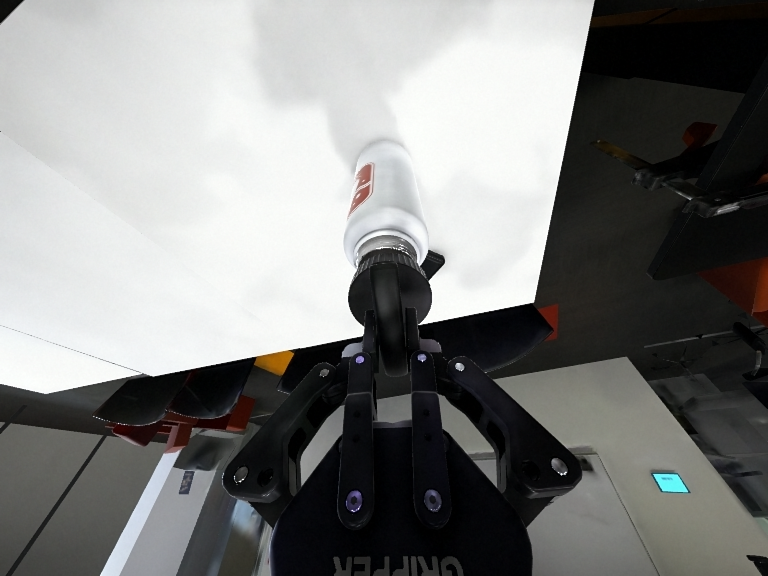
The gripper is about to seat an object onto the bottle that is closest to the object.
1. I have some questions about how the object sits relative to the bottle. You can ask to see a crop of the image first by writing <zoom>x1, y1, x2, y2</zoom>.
<zoom>310, 220, 510, 420</zoom>
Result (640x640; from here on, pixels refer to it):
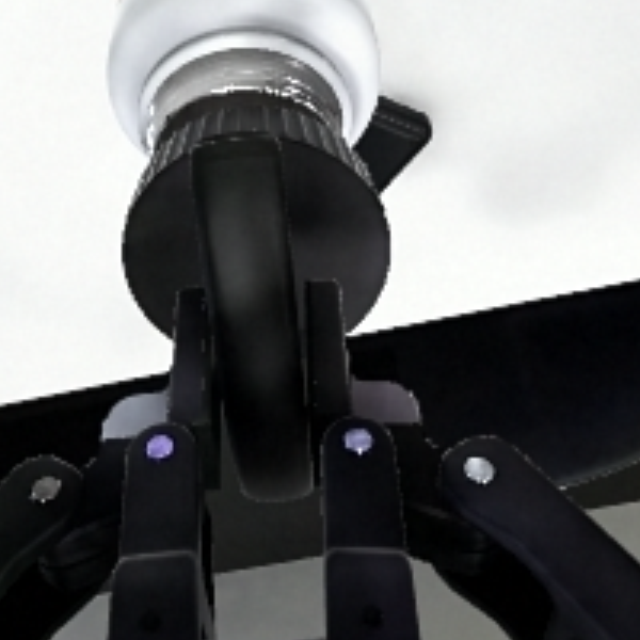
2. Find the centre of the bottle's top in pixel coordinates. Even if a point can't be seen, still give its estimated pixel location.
(244, 163)
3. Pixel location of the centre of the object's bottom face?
(254, 219)
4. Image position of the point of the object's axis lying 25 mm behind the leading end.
(256, 267)
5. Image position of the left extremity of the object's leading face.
(133, 222)
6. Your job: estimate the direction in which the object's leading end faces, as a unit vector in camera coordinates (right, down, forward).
[0.00, -0.48, 0.88]
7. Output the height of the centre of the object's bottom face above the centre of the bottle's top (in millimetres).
21
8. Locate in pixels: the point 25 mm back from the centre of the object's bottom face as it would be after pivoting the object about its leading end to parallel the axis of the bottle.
(257, 292)
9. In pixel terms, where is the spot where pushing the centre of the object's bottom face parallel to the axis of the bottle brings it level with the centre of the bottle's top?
(253, 166)
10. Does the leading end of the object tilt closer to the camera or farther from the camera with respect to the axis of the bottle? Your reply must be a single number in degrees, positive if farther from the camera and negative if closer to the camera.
+20
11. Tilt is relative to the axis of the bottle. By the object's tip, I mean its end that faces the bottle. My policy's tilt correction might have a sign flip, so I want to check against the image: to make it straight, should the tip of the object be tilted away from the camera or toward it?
The tip should be tilted toward the camera.
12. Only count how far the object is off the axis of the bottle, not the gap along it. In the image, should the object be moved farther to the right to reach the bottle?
No
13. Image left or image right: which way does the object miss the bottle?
Image right
